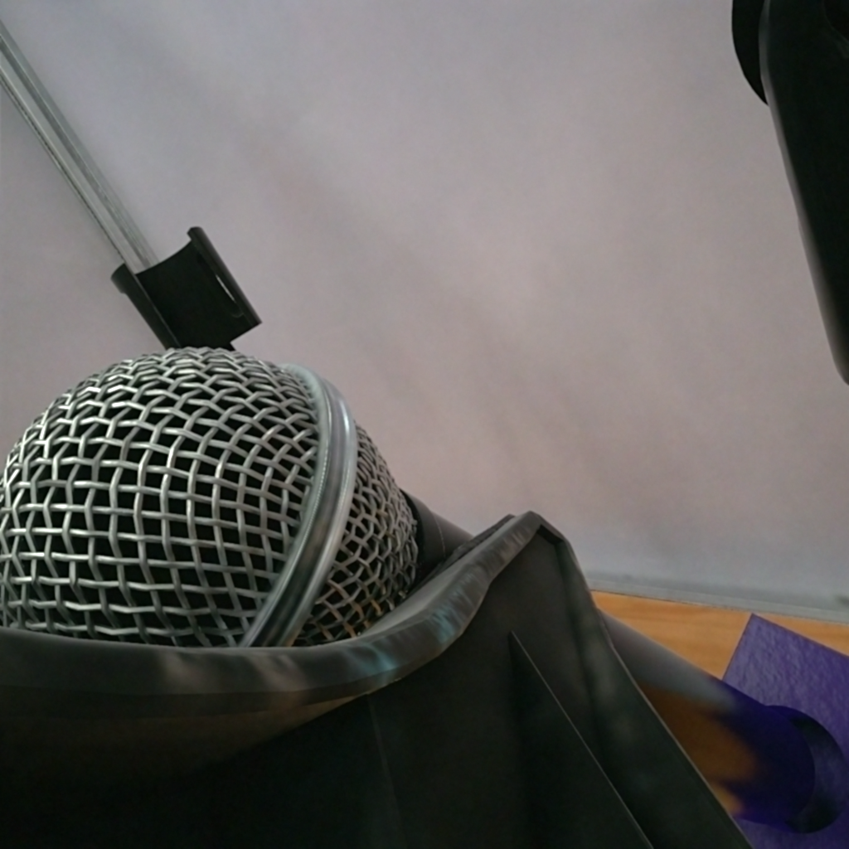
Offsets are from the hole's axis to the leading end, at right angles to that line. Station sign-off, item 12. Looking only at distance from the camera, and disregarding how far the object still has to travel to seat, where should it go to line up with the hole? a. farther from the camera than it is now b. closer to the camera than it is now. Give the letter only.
b
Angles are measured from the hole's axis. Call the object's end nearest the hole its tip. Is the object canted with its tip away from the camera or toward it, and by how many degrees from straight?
Tip toward the camera, 2°
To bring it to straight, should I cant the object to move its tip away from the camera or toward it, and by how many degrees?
Tip away from the camera, 2°
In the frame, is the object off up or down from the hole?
down
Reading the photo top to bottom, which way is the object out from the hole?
Toward the bottom
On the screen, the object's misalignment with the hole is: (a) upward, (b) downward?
(b) downward
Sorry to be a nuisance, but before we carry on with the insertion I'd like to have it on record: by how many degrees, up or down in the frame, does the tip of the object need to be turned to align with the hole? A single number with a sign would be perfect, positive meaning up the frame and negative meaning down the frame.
+2°
